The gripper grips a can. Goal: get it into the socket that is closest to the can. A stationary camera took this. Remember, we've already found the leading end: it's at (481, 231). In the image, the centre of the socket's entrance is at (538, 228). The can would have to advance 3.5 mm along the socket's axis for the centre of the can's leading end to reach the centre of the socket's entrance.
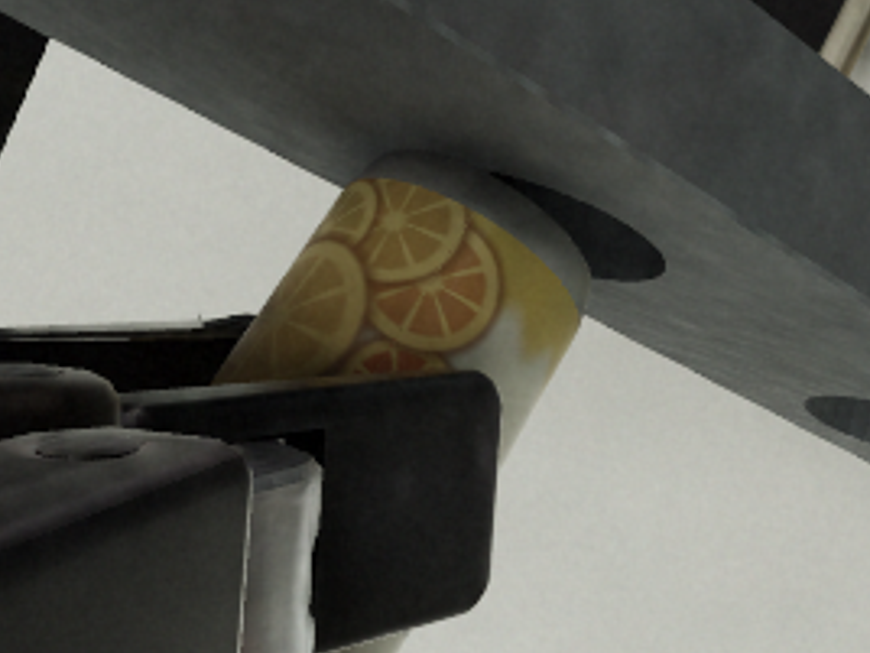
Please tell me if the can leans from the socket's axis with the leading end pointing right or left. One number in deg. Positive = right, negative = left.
10.7
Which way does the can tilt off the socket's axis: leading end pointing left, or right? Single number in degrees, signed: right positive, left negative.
10.7
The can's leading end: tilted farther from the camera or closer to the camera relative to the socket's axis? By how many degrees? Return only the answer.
9.6° farther
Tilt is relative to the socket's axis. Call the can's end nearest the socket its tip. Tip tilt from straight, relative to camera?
9.6° away from the camera.
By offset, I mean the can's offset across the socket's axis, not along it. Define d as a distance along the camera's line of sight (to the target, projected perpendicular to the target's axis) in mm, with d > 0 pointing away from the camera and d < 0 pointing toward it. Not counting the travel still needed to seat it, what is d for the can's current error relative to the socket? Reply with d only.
-3.5
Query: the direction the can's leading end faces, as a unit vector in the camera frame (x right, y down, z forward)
[0.43, -0.81, 0.41]
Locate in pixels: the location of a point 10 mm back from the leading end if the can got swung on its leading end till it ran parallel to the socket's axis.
(449, 320)
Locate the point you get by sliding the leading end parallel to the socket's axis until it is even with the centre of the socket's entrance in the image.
(492, 201)
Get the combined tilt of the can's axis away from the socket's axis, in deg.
14.3
